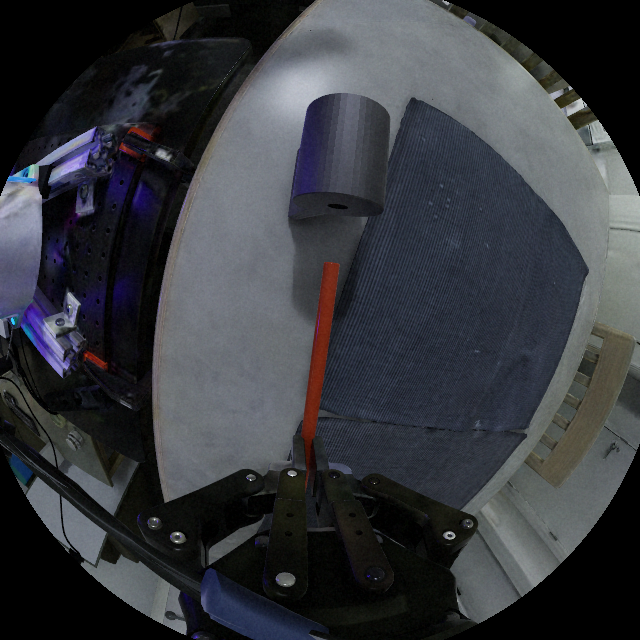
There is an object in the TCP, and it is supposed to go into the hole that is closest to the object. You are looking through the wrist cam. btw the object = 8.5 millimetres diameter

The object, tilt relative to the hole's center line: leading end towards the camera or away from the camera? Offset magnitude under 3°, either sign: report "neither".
away
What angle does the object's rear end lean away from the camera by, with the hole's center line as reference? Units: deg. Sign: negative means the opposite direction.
-8
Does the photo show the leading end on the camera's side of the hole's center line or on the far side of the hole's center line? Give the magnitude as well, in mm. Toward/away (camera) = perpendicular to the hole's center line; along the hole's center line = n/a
Unclear from this view: probably between 6 mm to the camera's side and 4 mm to the far side. I'd look again from closer, or from another side.
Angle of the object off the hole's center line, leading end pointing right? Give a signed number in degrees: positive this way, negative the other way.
1
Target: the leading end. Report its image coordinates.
(331, 263)
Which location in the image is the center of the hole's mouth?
(337, 206)
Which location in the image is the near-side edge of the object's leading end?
(331, 262)
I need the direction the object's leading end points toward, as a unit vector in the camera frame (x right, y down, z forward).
[0.13, -0.98, -0.12]
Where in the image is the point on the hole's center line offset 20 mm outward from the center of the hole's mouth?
(333, 242)
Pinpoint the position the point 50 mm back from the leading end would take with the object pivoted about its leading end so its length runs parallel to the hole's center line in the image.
(320, 352)
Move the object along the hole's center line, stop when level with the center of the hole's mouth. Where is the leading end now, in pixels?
(338, 205)
